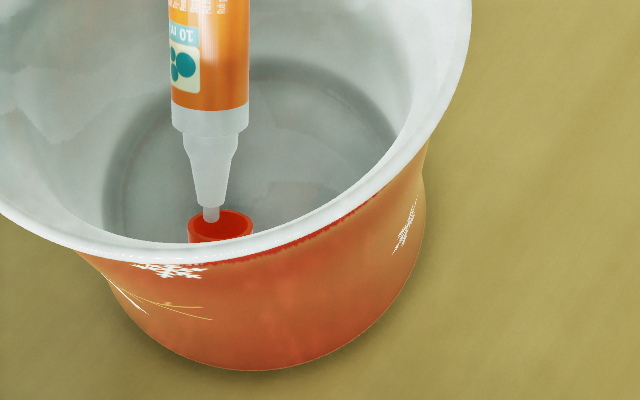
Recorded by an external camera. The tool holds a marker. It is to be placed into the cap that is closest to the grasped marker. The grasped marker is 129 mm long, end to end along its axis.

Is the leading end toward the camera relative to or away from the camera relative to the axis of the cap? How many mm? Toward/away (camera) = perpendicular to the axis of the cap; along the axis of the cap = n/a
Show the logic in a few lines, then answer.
Leading end at (211, 220), cap at (220, 224)
Gap along the axis ≈ 0.1 mm
Pushed straight in, it lands at (211, 220)
Its miss has a component of 4.0 px away from the camera
Scale that way ≈ 2.1 px/mm
Offset = 4.0 / 2.1 = 1.9 mm
=> 1.9 mm away
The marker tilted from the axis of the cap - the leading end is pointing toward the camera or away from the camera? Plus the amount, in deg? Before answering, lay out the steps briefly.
If it were straight, the marker would be seen about 61° from end-on
It's seen about 61° from end-on
Its back end leans 61 - 61 = 0°
=> 0°
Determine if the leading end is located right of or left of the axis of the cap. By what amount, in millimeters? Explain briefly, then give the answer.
Leading end at (211, 220), cap at (220, 224)
Gap along the axis ≈ 0.1 mm
Pushed straight in, it lands at (211, 220)
Its miss has a component of 9.1 px left
Scale that way ≈ 4.33 px/mm
Offset = 9.1 / 4.33 = 2.1 mm
=> 2.1 mm left
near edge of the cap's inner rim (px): (220, 238)
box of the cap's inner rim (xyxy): [192, 211, 248, 238]
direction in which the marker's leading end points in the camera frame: [-0.06, 0.89, 0.46]
